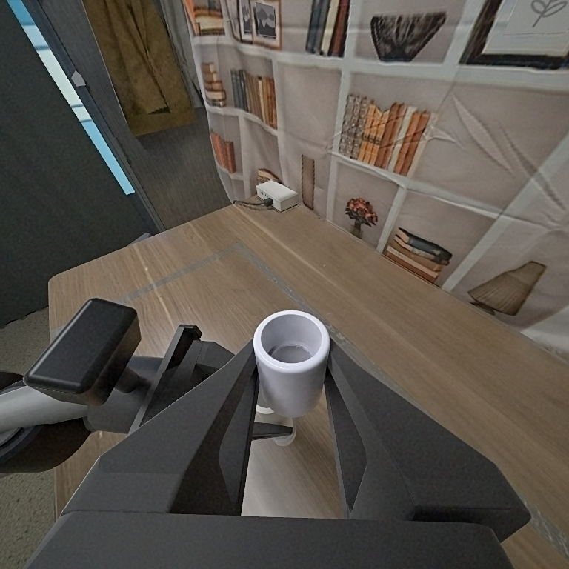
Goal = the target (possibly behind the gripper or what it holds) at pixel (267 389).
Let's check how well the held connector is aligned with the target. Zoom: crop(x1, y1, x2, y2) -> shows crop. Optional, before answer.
crop(230, 300, 380, 450)
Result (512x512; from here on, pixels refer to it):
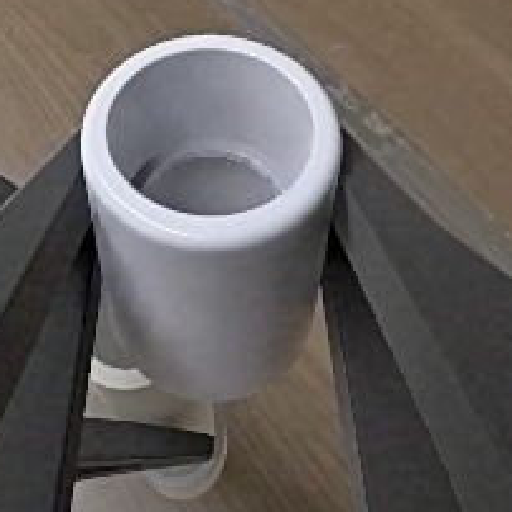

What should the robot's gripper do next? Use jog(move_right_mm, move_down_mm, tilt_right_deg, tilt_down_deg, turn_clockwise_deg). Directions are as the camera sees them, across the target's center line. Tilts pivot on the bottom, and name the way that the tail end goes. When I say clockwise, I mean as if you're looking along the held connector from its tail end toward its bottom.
jog(-15.2, -2.0, -2, 12, 0)

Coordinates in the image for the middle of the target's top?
x=129, y=307

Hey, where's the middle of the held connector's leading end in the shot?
x=211, y=291

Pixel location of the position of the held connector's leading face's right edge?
x=314, y=291

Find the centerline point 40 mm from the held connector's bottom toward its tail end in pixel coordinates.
x=210, y=133

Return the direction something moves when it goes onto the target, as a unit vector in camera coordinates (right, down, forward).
[0.05, 0.65, 0.76]

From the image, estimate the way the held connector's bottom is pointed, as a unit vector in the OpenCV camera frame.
[0.02, 0.79, 0.61]

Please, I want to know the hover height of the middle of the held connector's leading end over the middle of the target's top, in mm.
16.6 mm

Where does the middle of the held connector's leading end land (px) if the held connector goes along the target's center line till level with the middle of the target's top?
x=213, y=318
